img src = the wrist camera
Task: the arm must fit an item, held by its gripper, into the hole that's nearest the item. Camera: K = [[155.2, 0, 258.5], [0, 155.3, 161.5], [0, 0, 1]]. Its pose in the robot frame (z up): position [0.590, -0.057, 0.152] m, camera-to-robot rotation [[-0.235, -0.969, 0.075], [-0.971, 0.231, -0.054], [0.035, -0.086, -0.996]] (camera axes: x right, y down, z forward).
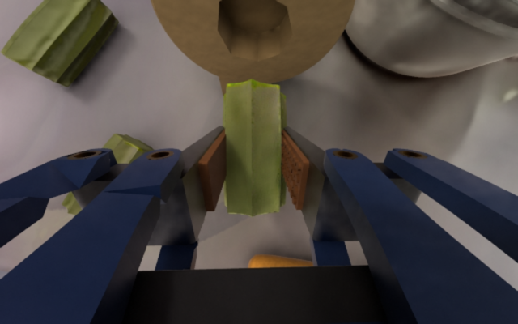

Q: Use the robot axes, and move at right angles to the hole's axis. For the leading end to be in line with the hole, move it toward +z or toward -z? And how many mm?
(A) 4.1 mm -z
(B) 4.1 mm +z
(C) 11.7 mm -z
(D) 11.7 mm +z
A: D
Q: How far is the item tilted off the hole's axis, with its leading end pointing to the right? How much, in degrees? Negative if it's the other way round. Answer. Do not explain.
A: -1
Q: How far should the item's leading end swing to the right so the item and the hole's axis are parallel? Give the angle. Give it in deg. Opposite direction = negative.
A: +1
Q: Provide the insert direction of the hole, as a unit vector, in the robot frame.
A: [0.97, -0.25, 0.00]
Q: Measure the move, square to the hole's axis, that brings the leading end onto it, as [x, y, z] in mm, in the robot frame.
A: [0.1, 0.3, 11.7]
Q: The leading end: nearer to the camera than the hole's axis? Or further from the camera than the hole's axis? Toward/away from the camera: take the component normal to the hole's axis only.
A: further
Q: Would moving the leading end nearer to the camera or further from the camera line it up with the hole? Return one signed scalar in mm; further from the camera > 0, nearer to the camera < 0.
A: -11.7
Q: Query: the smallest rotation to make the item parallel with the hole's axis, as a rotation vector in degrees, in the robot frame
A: [2, 6, -1]
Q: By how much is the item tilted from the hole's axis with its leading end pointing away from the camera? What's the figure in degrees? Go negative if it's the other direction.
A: -6
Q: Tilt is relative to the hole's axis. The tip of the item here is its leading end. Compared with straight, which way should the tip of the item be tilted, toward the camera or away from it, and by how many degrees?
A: Away from the camera, 6°
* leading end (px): (253, 93)
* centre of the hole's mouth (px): (253, 33)
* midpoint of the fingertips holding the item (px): (254, 143)
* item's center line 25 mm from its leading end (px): (253, 134)
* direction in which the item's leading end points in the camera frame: [0.00, -1.00, -0.02]
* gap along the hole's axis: 28.8 mm
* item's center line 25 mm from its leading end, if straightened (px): (252, 133)
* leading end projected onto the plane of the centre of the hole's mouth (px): (254, 50)
